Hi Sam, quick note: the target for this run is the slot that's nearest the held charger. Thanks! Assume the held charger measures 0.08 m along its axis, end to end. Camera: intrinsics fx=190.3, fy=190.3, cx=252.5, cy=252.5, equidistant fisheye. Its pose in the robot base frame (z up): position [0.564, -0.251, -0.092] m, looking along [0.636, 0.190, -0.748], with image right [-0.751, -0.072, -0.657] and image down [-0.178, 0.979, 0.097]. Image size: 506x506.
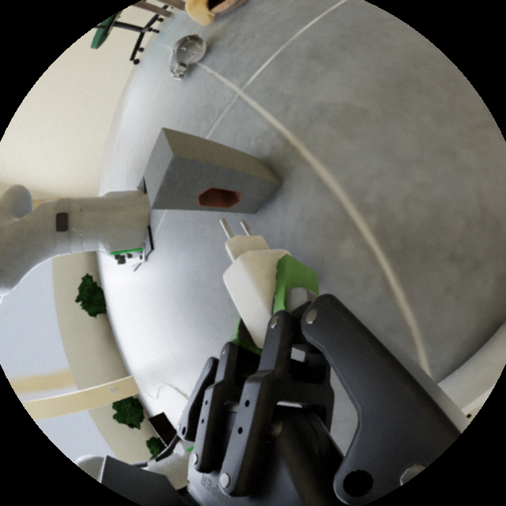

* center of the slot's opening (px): (220, 198)
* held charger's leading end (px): (233, 221)
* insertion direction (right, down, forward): [-0.47, -0.82, 0.31]
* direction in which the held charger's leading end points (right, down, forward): [-0.46, -0.81, 0.37]
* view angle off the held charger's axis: 57 deg
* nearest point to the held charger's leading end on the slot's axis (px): (228, 211)
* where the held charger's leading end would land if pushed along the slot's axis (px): (226, 208)
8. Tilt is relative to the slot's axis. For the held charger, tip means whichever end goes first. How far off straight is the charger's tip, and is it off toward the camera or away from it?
4°, away from the camera
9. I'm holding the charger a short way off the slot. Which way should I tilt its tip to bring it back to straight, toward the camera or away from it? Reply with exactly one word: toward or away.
toward
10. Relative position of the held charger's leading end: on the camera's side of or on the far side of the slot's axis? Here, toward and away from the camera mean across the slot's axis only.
far side
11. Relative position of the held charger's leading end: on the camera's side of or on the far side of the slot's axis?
far side
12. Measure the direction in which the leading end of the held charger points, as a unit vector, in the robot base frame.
[0.72, -0.69, -0.05]
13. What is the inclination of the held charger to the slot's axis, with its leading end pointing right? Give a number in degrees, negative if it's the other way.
0
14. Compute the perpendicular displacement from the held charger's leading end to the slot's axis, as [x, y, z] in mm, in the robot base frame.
[-6.2, -6.1, 10.4]
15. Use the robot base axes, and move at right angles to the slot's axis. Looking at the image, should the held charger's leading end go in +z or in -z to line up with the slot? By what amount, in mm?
+z, 10.4 mm
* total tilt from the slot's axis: 4 deg
